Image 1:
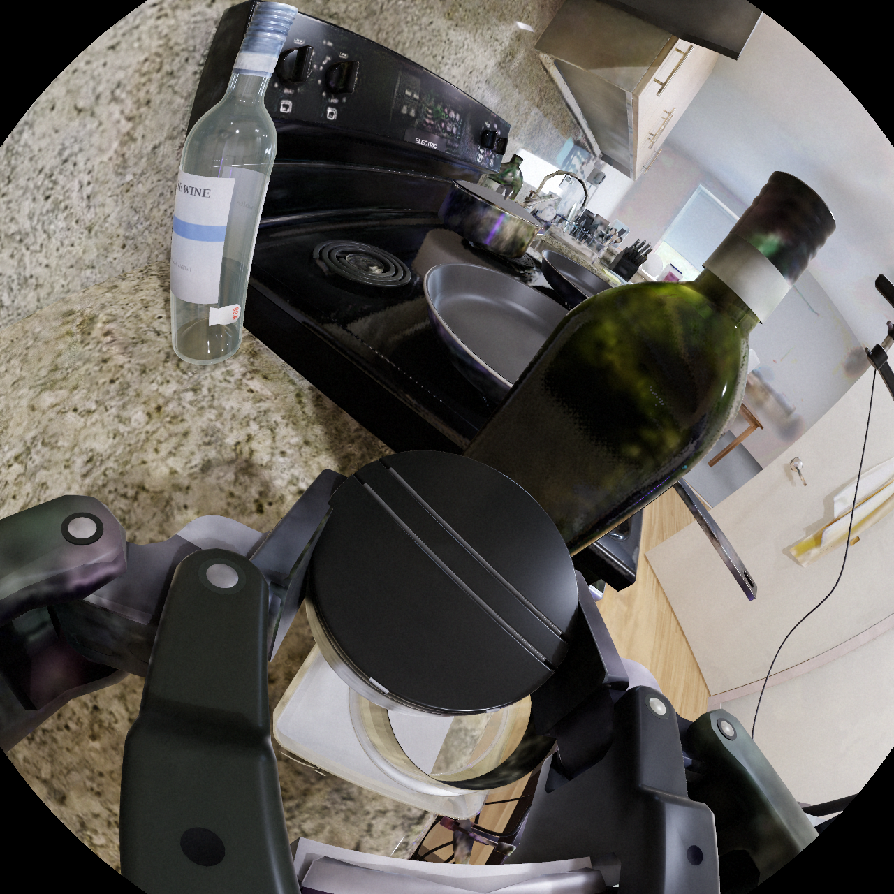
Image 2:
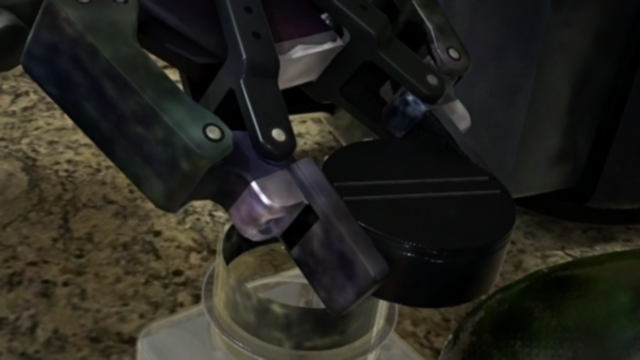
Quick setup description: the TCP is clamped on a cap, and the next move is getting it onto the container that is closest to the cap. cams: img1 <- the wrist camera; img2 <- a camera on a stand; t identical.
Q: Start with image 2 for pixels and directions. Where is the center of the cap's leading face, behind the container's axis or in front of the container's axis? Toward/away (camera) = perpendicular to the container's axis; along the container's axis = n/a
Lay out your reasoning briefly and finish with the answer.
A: Image 2: leading end at [403, 246], container at [307, 250]
Image 1: leading end at [428, 596], container at [487, 693]
Let g be the gap along the axis, d the offset away from image 2's camera, and s the offset to the right in image 2
s ≈ 26.7 mm
In image 2 it looks 5.3 mm out along the axis: 0.79 g + 0.61 d - 0.04 s = 5.3
In image 1 it looks -10.3 mm out along the axis: 0.51 g - 0.83 d - 0.23 s = -10.3
Solving: g = 2.8 mm, d = 6.8 mm
Answer: behind
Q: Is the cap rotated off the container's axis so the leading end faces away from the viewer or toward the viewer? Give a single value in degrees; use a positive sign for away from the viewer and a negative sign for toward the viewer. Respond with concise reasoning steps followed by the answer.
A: If it were straight, the cap would be seen about 54° from end-on
It's seen about 56° from end-on
Its tail end leans 56 - 54 = 2° away from the viewer, so its leading end points toward the viewer
Answer: -2
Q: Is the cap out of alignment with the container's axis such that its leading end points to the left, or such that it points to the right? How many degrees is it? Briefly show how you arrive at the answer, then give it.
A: Leading end at [403, 246]
20 mm back along its center line: [419, 187]
If it were straight, that would be at [416, 188]
The difference has a component of 3.0 px to the right
At about 3.65 px/mm, that's 3.0 / 3.65 = 0.8 mm
Its tail end leans asin(0.8 / 20) = 2° that way, so its leading end points to the left
Answer: 2° left
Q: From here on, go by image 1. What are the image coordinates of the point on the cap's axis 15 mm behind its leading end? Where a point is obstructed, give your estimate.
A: [453, 573]
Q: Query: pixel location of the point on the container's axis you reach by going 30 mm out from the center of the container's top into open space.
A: [575, 676]
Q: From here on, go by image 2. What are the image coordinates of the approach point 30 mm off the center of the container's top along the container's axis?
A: [320, 162]
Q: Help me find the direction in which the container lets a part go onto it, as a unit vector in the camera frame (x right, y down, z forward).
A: [-0.12, 0.83, 0.54]
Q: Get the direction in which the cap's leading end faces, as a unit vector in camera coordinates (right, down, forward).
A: [-0.17, 0.84, 0.51]
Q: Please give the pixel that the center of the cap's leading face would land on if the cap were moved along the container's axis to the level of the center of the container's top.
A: [401, 253]
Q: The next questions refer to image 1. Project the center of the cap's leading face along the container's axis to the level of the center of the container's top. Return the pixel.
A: [424, 600]
